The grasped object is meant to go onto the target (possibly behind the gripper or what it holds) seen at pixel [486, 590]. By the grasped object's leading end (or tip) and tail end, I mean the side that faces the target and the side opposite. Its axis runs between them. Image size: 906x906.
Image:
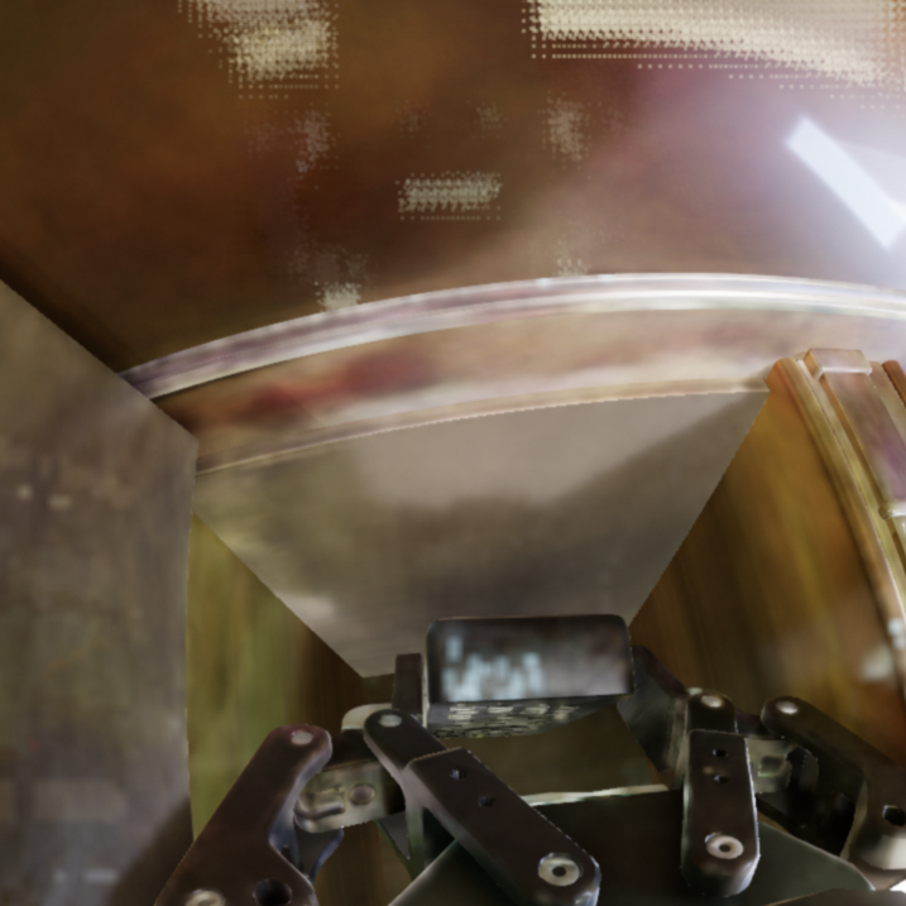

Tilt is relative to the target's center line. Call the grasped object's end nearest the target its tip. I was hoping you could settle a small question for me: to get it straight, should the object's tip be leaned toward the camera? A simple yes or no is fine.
No
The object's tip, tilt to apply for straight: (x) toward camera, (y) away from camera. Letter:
y
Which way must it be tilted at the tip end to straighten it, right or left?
left
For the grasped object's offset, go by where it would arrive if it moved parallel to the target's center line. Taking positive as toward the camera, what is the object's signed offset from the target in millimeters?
+12.6 mm
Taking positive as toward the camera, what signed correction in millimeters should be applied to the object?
-12.6 mm
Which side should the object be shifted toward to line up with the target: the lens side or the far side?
the far side
